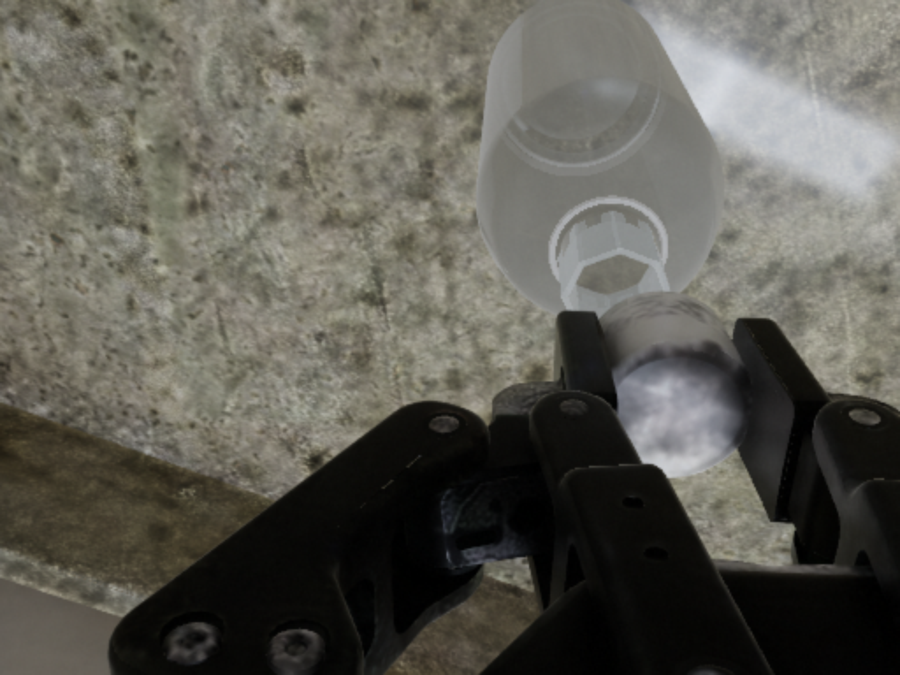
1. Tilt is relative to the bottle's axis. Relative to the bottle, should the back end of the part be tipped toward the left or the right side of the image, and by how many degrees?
Toward the left side, 2.3 degrees
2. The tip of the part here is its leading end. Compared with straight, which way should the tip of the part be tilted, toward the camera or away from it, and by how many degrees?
Toward the camera, 5.4°
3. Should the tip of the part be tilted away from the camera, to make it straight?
No
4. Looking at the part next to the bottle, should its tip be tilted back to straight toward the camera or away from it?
Its tip should be tilted back toward the camera.
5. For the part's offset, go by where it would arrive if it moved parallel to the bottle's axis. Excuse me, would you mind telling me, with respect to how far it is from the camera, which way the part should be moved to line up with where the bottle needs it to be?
Nearer the camera
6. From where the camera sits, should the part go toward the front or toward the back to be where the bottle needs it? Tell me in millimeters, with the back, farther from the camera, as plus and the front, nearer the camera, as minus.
-5.1 mm
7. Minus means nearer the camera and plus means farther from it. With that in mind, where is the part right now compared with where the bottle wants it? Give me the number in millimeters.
+5.1 mm
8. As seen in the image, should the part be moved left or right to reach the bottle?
Left
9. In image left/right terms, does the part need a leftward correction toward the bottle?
Yes
